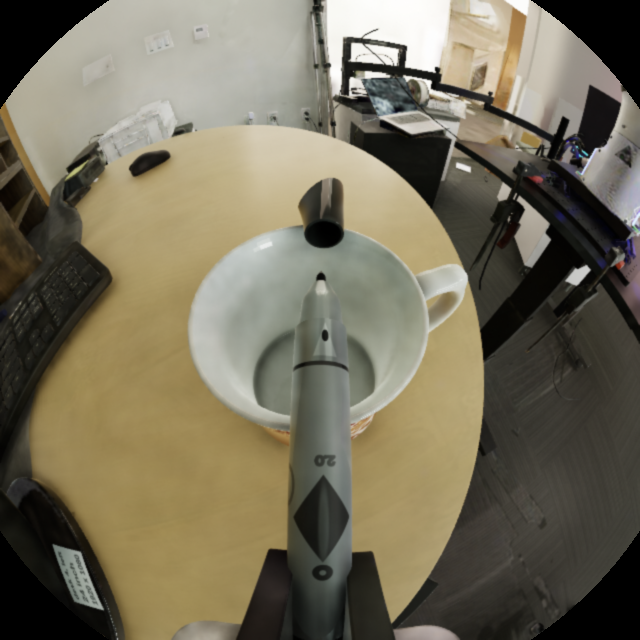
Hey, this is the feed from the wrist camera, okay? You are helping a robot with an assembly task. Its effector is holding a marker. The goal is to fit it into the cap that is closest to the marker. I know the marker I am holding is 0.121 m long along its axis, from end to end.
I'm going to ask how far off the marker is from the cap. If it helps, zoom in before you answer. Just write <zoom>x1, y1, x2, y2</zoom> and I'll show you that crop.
<zoom>250, 190, 420, 360</zoom>
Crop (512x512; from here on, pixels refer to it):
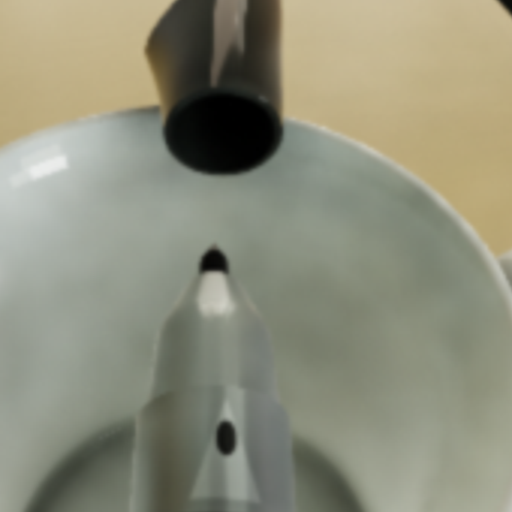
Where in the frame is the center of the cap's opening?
[223, 134]
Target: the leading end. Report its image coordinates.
[214, 242]
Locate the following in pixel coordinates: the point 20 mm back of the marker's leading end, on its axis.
[213, 390]
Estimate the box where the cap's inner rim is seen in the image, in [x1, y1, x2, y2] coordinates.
[171, 94, 275, 170]
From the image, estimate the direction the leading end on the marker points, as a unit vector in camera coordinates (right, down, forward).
[0.01, -0.85, 0.53]
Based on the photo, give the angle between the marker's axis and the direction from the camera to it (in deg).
47.2
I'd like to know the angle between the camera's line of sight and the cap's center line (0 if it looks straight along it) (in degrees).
40.0
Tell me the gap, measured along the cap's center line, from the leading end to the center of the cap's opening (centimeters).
2.2
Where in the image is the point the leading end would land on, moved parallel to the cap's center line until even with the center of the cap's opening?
[218, 121]
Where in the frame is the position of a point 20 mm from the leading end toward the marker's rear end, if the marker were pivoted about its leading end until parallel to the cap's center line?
[209, 391]
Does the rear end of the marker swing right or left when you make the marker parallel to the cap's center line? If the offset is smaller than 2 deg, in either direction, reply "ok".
ok
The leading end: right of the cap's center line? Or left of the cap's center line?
Left
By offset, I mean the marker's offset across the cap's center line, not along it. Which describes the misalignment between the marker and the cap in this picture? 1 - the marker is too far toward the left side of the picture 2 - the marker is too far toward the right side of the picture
1
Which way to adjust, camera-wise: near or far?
Far.
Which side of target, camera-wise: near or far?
Near.
